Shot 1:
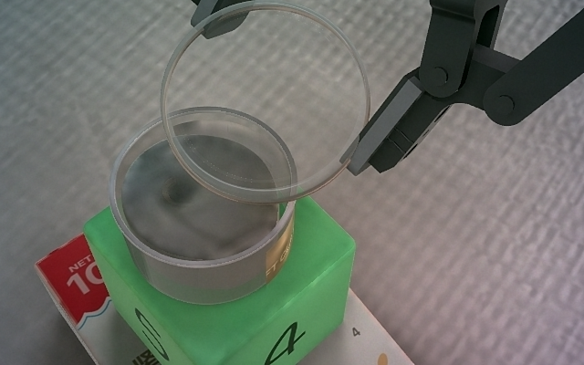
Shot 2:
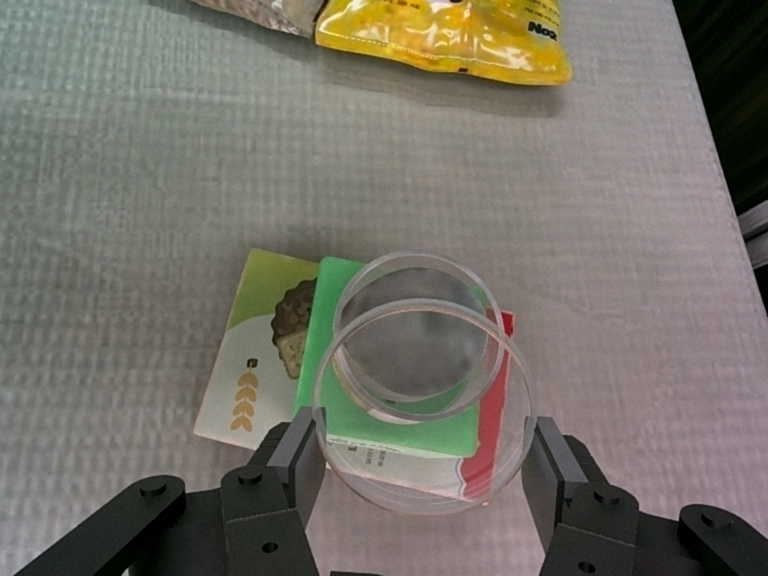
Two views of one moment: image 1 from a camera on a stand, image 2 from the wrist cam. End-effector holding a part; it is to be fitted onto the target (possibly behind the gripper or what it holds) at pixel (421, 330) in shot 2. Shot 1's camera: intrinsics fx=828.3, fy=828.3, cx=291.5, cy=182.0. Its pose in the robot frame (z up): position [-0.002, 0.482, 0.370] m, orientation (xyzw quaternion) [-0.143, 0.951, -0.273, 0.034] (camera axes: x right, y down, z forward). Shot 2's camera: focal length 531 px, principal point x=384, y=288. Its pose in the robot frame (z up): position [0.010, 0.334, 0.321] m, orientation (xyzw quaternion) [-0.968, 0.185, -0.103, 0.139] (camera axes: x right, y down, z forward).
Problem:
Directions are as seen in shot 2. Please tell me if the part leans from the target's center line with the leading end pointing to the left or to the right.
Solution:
Right

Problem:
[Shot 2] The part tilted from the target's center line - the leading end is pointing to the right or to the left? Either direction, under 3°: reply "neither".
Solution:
Right

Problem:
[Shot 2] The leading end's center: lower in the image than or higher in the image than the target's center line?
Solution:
Lower

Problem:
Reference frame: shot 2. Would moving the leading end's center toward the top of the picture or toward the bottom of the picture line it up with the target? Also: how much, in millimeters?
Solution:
Up, 25.1 mm

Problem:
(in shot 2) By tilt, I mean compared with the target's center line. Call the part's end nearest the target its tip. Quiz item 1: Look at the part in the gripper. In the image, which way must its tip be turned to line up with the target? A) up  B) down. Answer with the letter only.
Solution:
A

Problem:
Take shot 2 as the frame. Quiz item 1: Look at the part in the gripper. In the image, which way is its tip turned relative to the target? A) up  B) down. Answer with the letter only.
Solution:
B

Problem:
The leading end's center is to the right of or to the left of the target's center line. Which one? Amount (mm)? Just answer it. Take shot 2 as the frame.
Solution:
Left, 4.3 mm

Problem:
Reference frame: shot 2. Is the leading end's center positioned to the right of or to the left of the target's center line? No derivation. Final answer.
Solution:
Left
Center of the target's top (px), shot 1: x=203, y=180
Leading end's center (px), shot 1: x=265, y=103
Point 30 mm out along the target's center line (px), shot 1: x=195, y=124
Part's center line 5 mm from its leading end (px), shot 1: x=264, y=97
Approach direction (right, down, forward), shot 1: [-0.01, 0.53, 0.85]
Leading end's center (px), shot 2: x=422, y=400
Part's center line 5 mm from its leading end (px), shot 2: x=423, y=393
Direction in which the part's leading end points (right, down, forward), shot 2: [0.03, 0.57, 0.82]
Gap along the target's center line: 18.3 mm
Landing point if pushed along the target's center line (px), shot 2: x=410, y=406
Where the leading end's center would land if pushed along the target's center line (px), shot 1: x=266, y=137
